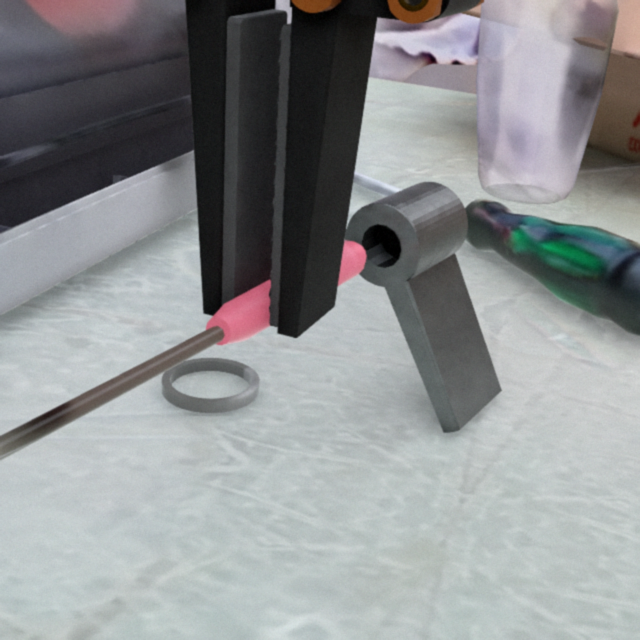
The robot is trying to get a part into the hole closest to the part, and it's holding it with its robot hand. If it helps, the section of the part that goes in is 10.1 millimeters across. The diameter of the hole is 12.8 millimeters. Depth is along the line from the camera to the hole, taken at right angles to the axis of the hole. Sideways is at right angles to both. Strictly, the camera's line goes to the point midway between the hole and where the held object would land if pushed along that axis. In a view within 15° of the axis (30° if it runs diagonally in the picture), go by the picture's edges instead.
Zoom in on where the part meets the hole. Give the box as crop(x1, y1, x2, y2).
crop(300, 170, 430, 300)
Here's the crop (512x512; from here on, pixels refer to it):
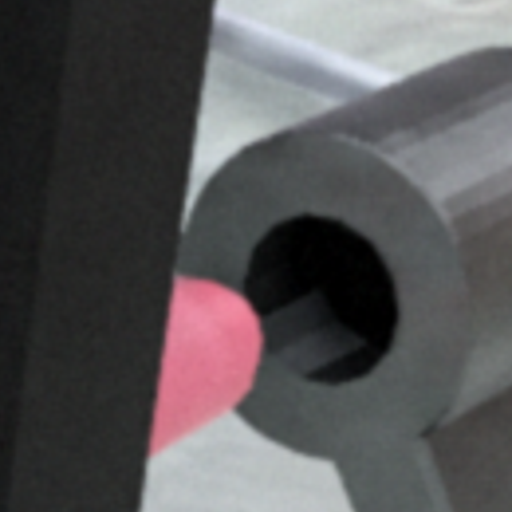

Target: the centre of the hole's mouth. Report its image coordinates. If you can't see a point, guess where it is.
(320, 300)

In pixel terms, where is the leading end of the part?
(216, 334)

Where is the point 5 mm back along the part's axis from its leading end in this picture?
(186, 350)

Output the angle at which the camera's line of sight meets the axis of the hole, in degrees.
33

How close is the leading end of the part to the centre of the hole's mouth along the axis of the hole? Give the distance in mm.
15.8 mm

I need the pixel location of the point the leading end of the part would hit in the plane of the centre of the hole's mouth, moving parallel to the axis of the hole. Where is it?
(328, 279)

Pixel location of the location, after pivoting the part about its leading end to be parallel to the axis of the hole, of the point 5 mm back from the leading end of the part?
(178, 353)

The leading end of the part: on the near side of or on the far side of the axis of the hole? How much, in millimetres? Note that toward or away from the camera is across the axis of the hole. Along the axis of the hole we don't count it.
1.4 mm to the near side

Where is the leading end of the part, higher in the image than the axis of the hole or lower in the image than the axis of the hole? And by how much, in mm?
1.1 mm higher

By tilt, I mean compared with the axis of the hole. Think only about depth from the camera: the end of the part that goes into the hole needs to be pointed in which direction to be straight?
Toward the camera

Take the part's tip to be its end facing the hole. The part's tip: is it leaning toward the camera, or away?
away

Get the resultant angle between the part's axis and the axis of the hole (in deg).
7
